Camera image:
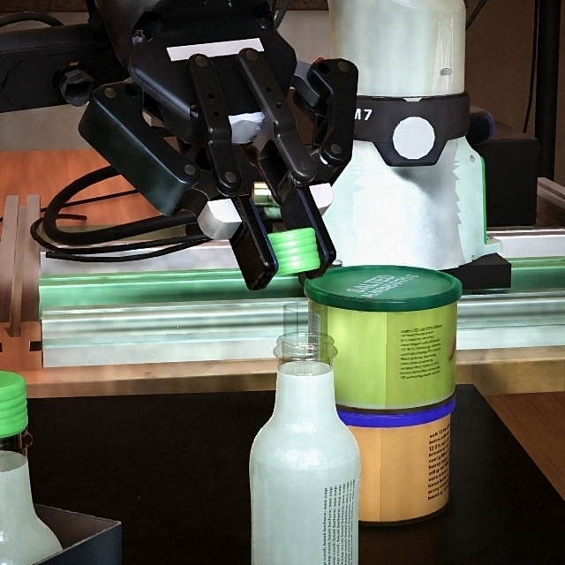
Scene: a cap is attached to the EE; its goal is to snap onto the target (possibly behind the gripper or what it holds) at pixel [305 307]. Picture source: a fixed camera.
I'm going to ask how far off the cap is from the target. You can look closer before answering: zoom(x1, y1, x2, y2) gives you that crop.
zoom(210, 200, 340, 330)
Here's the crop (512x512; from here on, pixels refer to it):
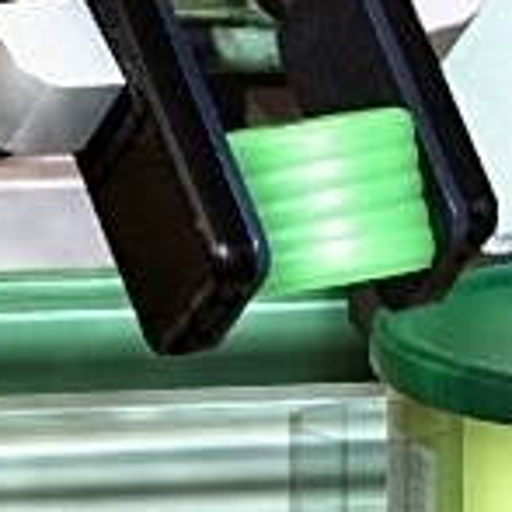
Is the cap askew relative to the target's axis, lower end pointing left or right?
Right
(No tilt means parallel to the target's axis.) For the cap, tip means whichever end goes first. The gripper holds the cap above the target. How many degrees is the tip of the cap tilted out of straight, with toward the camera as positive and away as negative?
+10.6°
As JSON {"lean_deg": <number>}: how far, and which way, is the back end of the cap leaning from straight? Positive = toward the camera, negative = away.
{"lean_deg": -10.6}
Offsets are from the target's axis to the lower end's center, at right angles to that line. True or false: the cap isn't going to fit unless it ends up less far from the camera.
True
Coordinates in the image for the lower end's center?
(322, 282)
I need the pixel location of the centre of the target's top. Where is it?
(375, 421)
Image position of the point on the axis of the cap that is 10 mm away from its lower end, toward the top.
(307, 192)
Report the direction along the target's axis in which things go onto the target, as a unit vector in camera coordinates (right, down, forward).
[0.00, 0.97, 0.23]
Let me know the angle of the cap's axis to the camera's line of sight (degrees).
87.7
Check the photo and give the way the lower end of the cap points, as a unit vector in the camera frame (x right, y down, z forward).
[0.16, 0.99, 0.05]
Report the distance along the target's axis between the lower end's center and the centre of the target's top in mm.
14 mm
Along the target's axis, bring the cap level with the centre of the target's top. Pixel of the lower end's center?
(322, 403)
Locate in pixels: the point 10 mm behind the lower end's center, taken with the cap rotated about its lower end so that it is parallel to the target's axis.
(322, 193)
